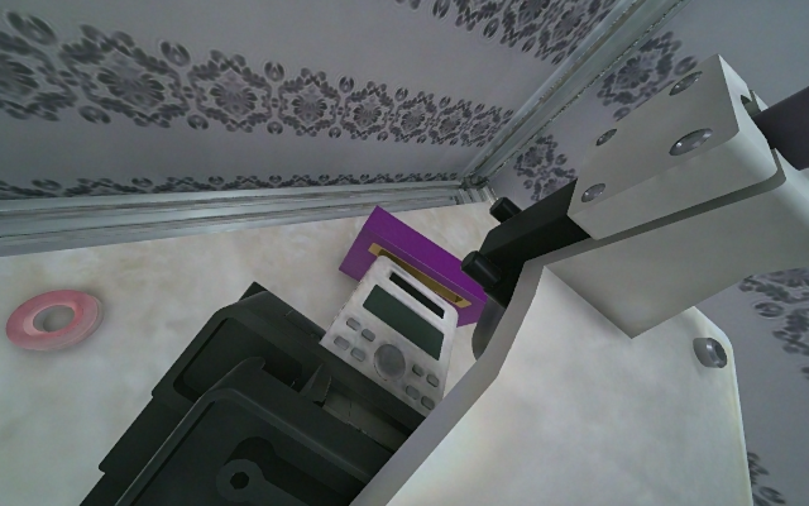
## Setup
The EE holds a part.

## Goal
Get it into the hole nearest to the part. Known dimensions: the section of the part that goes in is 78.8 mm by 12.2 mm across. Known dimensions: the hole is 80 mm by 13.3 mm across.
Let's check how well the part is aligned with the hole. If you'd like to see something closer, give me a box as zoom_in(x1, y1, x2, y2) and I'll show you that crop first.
zoom_in(330, 180, 550, 400)
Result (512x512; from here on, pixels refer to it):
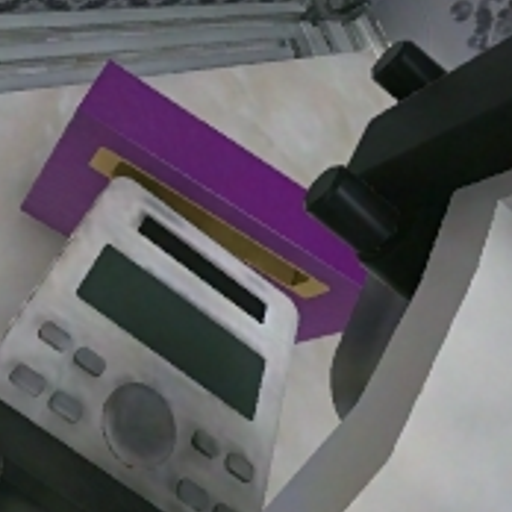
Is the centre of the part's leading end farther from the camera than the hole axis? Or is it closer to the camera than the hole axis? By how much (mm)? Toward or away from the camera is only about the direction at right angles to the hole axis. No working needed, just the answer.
farther, 0.4 mm
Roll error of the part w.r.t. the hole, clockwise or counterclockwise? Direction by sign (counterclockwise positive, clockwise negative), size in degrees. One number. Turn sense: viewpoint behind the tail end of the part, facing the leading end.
0
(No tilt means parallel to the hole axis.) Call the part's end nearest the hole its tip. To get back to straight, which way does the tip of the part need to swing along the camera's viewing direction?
Toward the camera
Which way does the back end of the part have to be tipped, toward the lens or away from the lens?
Away from the lens
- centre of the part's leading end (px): (203, 247)
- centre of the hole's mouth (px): (211, 227)
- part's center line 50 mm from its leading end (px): (156, 361)
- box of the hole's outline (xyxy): [108, 159, 312, 287]
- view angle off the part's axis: 42°
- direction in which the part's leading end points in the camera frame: [0.30, -0.52, 0.80]
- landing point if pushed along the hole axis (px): (211, 228)
